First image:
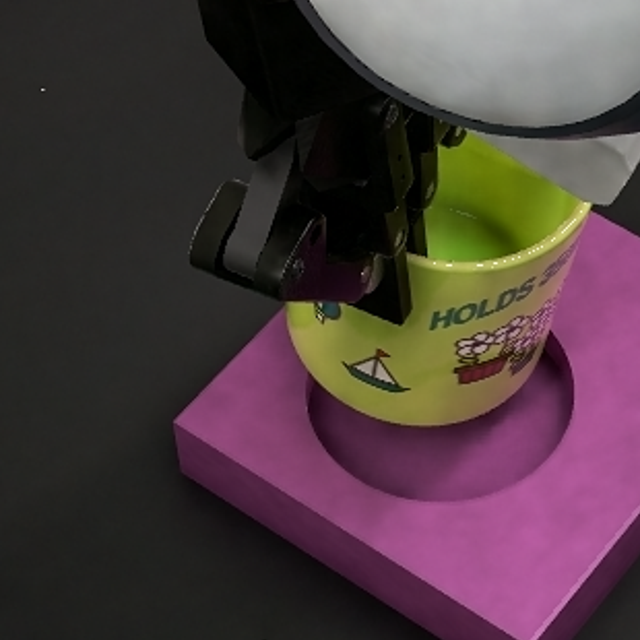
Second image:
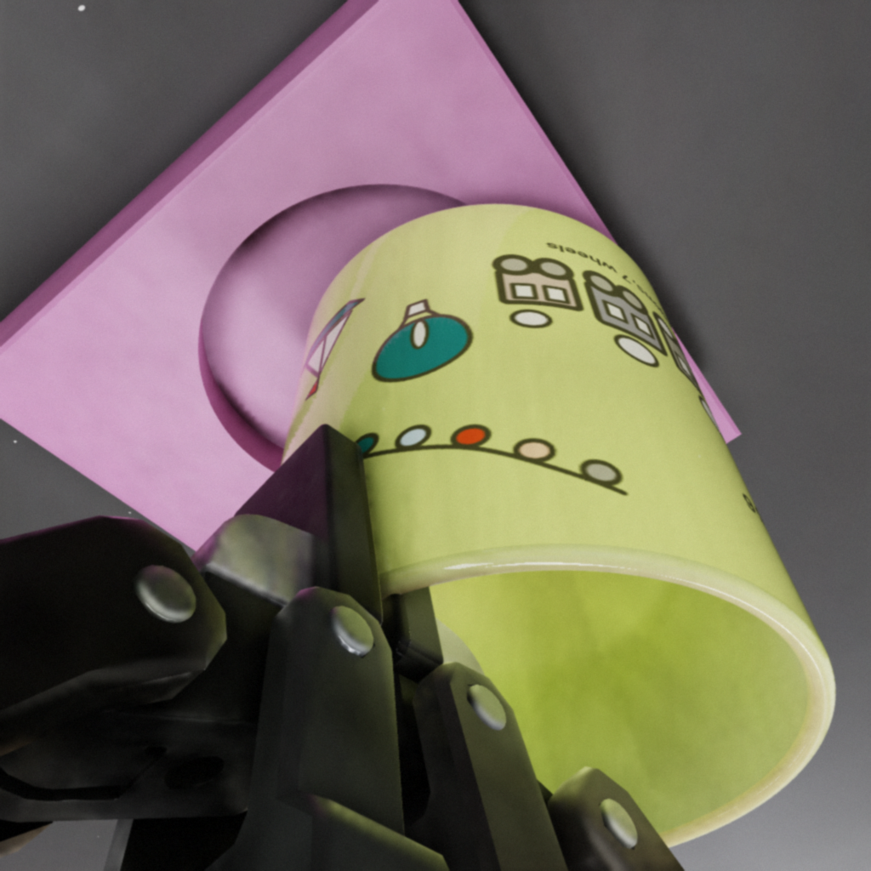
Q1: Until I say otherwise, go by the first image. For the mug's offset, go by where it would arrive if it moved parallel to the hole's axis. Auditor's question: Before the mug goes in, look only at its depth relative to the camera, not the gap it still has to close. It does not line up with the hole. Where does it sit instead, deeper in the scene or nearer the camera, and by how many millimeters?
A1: Deeper in the scene, 23 mm
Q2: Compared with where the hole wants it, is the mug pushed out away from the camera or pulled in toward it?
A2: Pushed out
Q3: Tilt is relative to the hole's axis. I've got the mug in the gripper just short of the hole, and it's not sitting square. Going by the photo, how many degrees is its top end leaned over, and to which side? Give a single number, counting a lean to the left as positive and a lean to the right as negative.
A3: -7°
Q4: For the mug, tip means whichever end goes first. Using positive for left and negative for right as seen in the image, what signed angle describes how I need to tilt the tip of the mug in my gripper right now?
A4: -7°
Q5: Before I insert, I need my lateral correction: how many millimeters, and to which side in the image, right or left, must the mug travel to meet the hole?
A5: 7 mm, right
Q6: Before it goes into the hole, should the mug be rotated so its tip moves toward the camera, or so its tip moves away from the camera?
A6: It should be rotated so its tip moves toward the camera.
